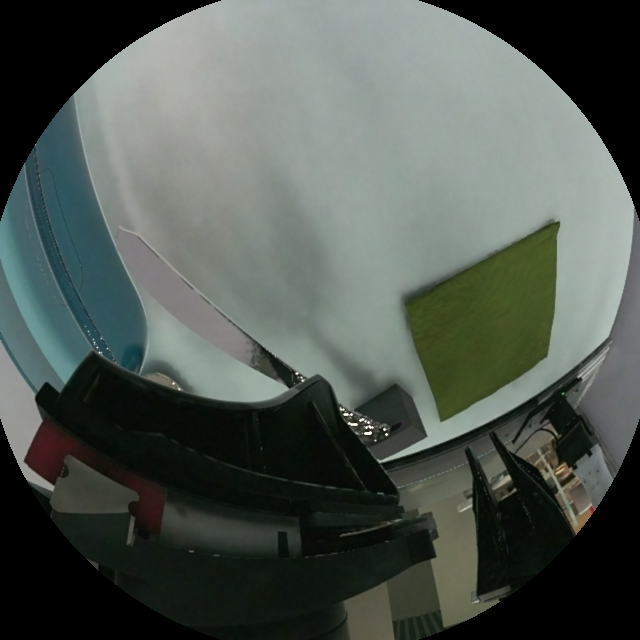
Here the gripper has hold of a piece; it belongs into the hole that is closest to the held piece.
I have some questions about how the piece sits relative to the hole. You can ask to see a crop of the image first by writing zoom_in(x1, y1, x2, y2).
zoom_in(320, 390, 420, 490)
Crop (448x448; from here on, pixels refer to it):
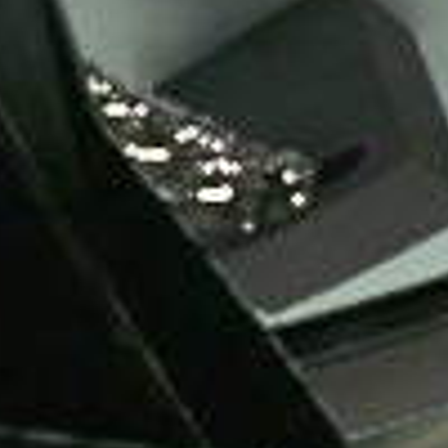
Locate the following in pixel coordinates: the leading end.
(288, 214)
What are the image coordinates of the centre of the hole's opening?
(310, 182)
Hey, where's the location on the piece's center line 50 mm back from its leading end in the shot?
(138, 130)
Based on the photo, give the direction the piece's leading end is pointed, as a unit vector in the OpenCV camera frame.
[0.66, 0.61, 0.44]
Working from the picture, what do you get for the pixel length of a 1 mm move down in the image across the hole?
5.2
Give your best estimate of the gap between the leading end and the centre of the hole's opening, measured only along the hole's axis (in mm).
1 mm
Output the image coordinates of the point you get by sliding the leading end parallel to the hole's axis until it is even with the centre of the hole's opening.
(290, 215)
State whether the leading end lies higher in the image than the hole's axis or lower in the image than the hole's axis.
lower
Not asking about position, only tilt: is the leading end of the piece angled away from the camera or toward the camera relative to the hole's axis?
away
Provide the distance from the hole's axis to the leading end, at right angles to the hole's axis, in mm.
7 mm
